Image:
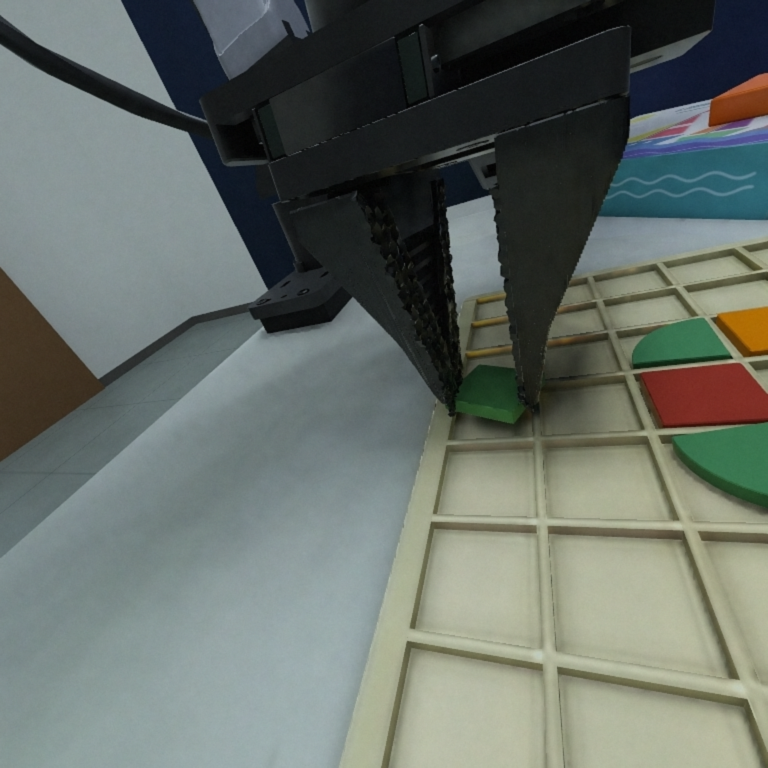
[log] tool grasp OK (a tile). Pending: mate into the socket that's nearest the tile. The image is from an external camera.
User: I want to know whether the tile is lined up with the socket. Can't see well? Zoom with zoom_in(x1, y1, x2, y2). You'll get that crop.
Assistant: zoom_in(400, 300, 600, 500)
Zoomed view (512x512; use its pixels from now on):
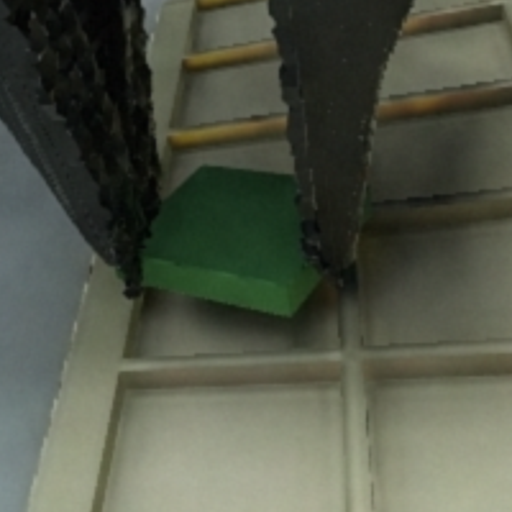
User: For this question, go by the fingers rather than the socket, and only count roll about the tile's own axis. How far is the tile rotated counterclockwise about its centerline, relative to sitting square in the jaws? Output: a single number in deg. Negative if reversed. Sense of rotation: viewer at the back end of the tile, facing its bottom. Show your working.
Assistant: Across its bottom, its midline runs from [162, 232] to [335, 262]
Square in the fingers, that would run from [152, 247] to [343, 246]
So it's rolled about 18° clockwise
Answer: -18
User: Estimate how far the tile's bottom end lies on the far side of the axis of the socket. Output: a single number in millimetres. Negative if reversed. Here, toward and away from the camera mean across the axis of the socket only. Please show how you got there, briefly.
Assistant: Bottom at [243, 246], socket at [231, 284]
Gap along the axis ≈ 3.6 mm
Pushed straight in, it lands at [247, 266]
Its miss has a component of 14.9 px farther from the camera
Scale that way ≈ 4.47 px/mm
Offset = 14.9 / 4.47 = 3.3 mm
Answer: 3.3
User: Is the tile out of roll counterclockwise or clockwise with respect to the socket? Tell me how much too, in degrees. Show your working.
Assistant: Across its bottom, its midline runs from [162, 232] to [335, 262]
Matched to the socket, that would run from [150, 252] to [343, 240]
So it's rolled about 24° clockwise
Answer: clockwise, 24 degrees
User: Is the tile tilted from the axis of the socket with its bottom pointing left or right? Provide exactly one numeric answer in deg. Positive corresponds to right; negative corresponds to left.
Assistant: -3
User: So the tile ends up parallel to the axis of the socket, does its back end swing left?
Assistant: yes
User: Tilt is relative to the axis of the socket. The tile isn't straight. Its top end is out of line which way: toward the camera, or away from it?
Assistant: away
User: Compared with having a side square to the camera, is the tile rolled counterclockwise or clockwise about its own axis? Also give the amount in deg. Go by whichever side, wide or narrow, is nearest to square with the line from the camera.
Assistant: clockwise, 31 degrees
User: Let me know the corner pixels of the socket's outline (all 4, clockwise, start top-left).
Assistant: [145, 234], [334, 215], [342, 348], [121, 359]
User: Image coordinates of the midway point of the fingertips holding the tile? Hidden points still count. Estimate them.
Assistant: [232, 255]
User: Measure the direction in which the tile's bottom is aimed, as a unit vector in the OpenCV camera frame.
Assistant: [0.26, 0.85, 0.45]
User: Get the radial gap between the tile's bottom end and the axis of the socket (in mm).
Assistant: 4.2 mm
